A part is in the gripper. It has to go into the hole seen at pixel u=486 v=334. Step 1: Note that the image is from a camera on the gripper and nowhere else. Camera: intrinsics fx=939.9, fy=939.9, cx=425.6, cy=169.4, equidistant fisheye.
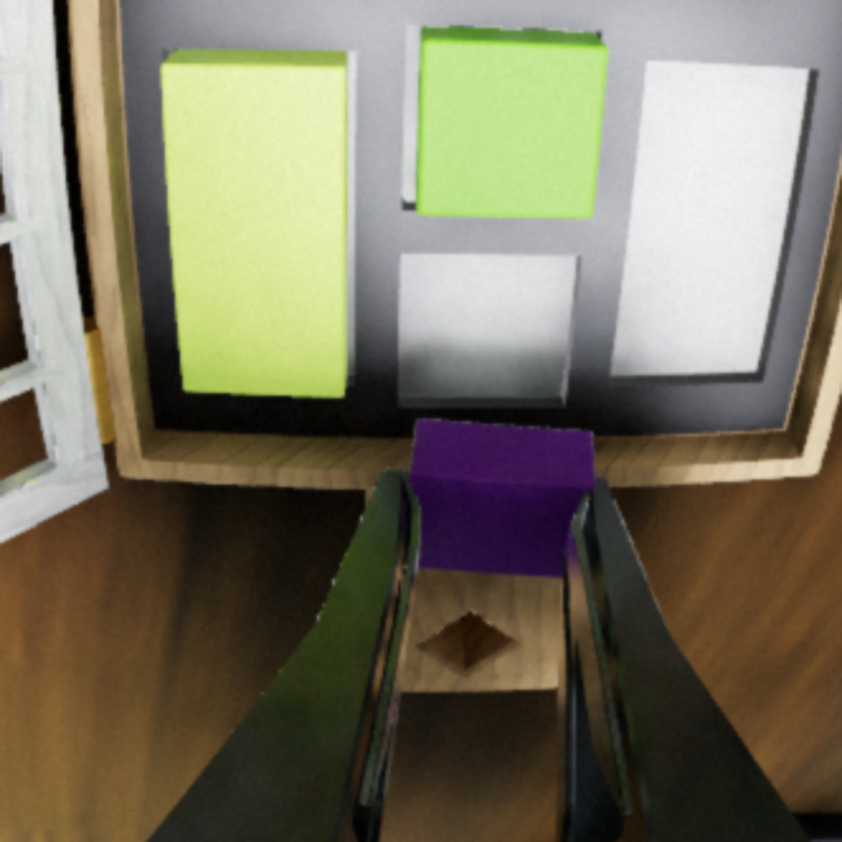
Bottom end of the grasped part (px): x=496, y=475
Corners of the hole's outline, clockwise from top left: x=399, y=252, x=582, y=254, x=565, y=407, x=396, y=407
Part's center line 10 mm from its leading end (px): x=494, y=525
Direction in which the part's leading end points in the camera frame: [0.08, -0.57, 0.82]
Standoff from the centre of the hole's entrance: 15.8 mm
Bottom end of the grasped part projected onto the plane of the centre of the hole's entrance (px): x=488, y=421

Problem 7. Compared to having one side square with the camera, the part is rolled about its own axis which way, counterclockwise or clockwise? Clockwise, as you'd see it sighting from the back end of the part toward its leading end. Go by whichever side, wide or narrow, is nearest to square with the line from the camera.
Clockwise

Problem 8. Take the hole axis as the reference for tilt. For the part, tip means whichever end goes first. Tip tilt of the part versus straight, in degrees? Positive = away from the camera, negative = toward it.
-15°

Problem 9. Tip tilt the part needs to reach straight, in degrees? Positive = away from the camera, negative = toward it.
+15°

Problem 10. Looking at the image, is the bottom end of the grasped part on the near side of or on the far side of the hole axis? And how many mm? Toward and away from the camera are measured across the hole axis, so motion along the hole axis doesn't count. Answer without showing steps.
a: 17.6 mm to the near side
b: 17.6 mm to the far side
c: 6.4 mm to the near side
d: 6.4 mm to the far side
b

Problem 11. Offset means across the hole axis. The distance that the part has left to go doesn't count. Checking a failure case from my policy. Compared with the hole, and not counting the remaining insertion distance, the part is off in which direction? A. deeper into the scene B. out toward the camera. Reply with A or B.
A

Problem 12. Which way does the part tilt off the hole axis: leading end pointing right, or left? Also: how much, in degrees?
Right, 9°

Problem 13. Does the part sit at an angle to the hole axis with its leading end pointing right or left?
Right

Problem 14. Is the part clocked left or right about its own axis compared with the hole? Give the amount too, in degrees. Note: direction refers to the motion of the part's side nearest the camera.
Right, 1°
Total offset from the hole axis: 17.7 mm
